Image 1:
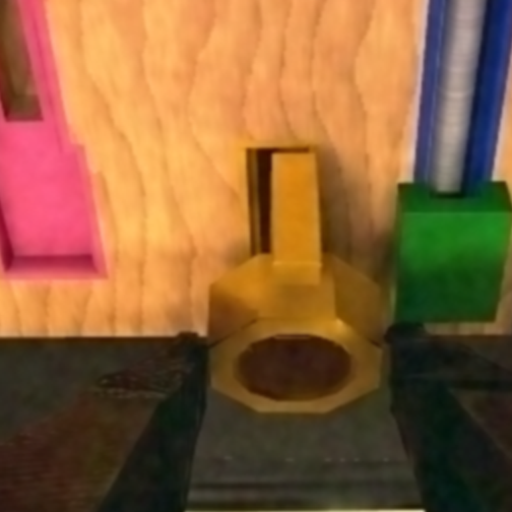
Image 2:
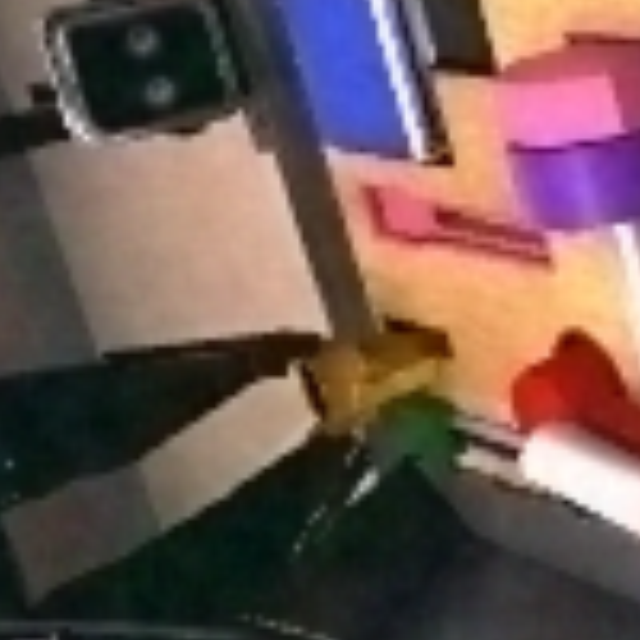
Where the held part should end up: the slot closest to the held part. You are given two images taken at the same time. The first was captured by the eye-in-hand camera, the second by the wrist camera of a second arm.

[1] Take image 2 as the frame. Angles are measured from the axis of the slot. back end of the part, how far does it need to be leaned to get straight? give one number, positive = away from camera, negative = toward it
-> -8°
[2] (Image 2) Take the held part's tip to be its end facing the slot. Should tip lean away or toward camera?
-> away
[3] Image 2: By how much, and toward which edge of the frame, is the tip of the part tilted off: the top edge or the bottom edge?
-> 2° toward the bottom edge
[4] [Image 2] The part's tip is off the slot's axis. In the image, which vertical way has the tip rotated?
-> Down
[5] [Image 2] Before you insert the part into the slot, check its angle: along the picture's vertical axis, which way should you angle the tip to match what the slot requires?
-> Up
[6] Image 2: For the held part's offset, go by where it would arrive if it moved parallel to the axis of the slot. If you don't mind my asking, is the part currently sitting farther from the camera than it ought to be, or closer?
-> closer
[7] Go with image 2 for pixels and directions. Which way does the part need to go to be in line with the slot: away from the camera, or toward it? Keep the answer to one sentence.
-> It needs to go away from the camera.
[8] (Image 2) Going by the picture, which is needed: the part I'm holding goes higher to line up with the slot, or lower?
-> higher
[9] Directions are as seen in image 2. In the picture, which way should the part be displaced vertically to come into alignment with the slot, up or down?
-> Up
